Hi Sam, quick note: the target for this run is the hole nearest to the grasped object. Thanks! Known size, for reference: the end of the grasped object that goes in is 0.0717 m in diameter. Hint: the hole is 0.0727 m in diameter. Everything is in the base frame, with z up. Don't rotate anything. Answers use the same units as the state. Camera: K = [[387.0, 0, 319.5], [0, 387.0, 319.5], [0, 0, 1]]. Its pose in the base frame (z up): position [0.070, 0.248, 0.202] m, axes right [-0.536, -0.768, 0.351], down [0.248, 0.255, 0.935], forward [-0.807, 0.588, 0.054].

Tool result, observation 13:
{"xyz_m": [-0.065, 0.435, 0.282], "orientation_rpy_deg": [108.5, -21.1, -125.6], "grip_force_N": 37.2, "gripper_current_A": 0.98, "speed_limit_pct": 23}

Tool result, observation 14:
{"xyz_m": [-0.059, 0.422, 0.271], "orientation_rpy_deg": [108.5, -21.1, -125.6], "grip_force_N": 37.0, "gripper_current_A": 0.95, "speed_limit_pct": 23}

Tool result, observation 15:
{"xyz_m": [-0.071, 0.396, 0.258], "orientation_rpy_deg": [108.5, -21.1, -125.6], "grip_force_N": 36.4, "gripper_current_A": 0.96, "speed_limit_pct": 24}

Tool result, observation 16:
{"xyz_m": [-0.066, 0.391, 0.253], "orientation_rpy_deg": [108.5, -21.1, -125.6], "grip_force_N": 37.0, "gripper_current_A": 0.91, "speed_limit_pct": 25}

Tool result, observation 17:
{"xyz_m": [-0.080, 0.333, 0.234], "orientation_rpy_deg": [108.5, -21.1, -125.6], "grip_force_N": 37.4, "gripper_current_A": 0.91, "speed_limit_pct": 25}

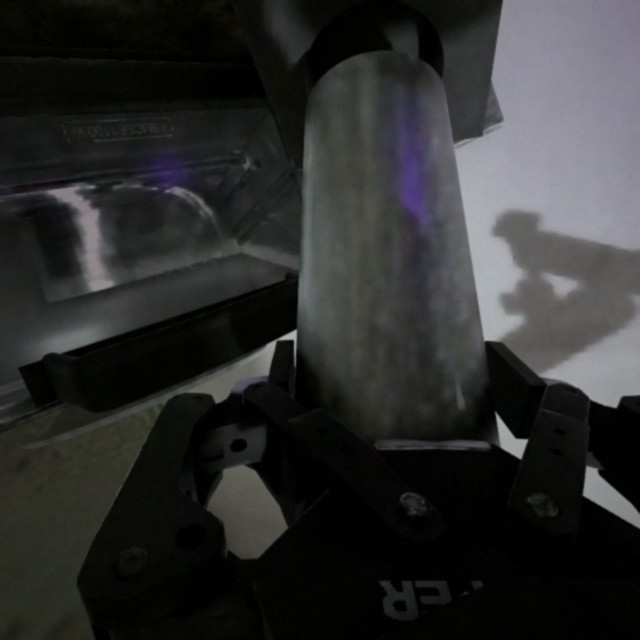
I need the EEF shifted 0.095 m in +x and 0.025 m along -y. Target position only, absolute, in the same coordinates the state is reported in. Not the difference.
[0.015, 0.308, 0.234]
